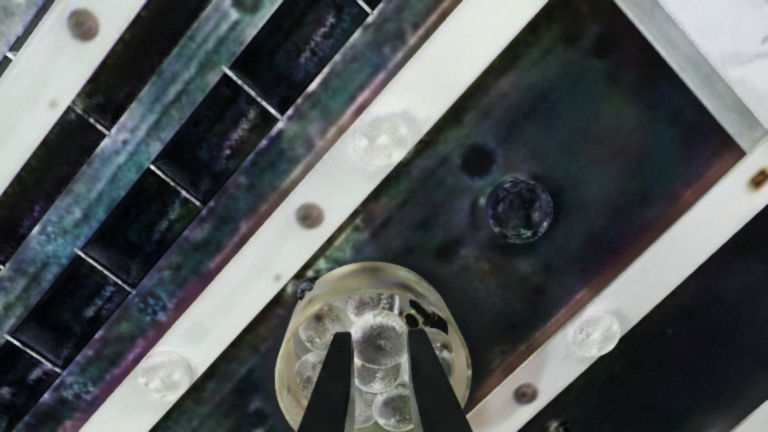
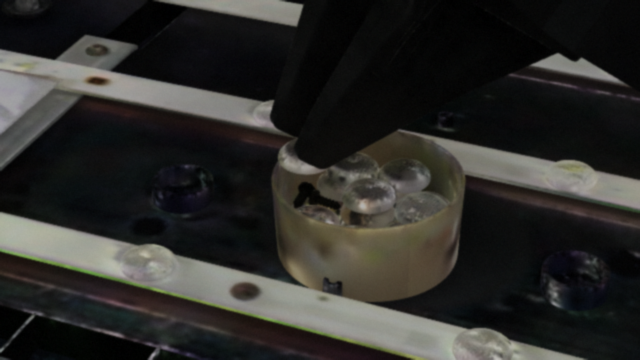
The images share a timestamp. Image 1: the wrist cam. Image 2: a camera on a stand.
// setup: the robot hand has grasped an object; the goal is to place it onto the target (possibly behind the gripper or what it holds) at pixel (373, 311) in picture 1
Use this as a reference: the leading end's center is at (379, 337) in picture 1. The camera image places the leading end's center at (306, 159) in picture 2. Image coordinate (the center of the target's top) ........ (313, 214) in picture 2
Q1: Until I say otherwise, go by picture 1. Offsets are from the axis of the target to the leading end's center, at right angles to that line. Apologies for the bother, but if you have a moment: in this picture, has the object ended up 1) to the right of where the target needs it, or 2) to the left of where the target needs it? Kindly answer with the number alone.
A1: 1
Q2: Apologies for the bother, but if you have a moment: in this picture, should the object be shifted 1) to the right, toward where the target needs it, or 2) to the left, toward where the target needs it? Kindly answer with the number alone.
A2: 2
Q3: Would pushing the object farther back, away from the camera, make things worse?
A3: No
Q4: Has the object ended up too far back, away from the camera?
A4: No
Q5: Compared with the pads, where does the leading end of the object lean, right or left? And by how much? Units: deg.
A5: 1 degree left
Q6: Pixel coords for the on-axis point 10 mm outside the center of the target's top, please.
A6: (374, 328)
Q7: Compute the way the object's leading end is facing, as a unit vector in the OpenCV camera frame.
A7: [-0.04, -0.28, 0.96]
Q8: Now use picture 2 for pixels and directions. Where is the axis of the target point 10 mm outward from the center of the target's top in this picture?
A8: (313, 184)
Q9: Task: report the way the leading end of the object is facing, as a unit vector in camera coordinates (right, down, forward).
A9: [0.00, 0.84, 0.54]
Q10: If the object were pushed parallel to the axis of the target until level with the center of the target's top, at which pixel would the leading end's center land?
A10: (305, 213)
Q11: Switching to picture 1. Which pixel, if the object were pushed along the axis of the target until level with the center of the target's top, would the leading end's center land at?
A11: (376, 305)
